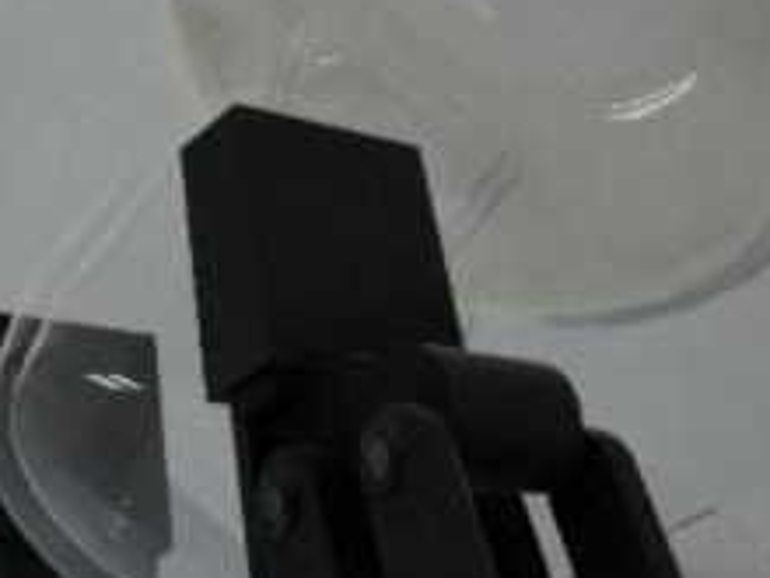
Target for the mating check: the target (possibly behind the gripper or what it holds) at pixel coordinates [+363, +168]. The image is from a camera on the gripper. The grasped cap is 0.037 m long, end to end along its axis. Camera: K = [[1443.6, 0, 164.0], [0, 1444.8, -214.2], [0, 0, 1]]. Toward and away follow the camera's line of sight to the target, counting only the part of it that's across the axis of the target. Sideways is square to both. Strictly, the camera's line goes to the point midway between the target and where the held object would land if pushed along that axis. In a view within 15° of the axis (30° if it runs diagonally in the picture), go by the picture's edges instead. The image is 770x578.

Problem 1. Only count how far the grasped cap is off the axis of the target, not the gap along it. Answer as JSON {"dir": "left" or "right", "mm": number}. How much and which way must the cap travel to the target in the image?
{"dir": "right", "mm": 0.9}
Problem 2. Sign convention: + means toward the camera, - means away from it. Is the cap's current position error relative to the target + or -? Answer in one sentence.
The error is -.
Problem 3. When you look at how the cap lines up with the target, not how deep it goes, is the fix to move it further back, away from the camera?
No
